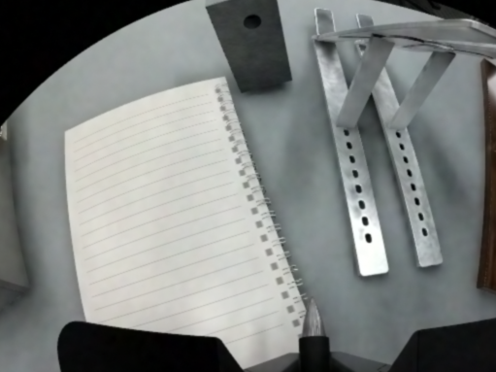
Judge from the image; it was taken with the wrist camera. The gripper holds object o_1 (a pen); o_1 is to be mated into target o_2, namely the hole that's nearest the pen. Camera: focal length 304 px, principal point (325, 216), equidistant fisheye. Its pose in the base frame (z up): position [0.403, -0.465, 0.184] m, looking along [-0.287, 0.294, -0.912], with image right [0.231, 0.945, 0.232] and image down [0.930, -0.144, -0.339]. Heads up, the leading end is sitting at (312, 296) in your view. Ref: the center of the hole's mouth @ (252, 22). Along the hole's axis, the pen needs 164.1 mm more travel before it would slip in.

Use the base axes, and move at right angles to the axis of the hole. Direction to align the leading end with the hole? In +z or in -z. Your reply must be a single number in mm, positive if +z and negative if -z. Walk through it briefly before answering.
Move right ≈ -2.8 mm, along [0.00, 0.98, 0.19]
Move away from the camera ≈ -0.3 mm, along [0.00, 0.19, -0.98]
z: -2.8 × 0.19 + -0.3 × -0.98 = -0.2 mm
Answer: -0.2
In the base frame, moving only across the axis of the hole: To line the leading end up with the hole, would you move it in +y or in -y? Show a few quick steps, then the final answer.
Move right ≈ -2.8 mm, along [0.00, 0.98, 0.19]
Move away from the camera ≈ -0.3 mm, along [0.00, 0.19, -0.98]
y: -2.8 × 0.98 + -0.3 × 0.19 = -2.8 mm
Answer: -y
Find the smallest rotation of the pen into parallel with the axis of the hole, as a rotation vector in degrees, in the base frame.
[0, 15, 14]
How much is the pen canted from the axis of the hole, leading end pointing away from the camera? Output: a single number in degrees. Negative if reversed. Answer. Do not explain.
18
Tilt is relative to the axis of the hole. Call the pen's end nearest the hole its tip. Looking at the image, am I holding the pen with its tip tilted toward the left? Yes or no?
No
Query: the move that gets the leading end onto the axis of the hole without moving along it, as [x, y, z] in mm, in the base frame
[0.0, -2.8, -0.2]
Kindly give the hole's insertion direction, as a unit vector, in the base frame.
[-1.00, 0.00, 0.00]
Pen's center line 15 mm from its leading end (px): (313, 334)
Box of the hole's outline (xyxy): [243, 14, 261, 28]
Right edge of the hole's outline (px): (261, 20)
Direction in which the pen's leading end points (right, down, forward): [-0.06, -0.82, 0.58]
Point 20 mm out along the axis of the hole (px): (255, 40)
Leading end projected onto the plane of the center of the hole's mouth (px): (256, 21)
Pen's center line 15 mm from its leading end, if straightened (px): (321, 334)
